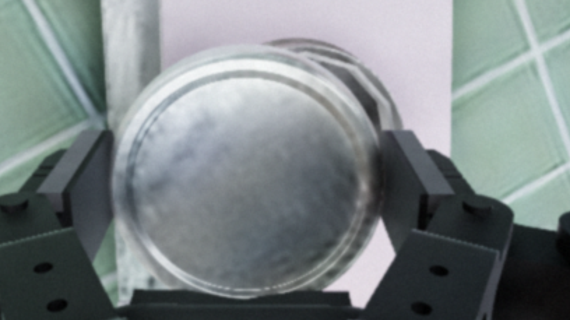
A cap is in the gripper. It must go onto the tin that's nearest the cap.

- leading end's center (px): [246, 174]
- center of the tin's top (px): [301, 157]
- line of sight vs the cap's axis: 22°
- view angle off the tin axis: 24°
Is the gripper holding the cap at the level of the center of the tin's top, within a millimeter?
no
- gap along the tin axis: 15 mm
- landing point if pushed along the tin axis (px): [234, 157]
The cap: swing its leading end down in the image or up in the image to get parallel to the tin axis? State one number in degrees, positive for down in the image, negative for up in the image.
3
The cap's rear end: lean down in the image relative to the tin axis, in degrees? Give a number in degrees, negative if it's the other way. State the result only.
3
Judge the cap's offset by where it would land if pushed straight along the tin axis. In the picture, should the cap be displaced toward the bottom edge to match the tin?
Yes
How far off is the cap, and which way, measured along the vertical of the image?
1 mm toward the top
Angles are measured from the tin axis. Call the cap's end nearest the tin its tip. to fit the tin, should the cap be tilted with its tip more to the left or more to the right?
left
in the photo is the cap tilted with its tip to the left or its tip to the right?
right
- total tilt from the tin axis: 14°
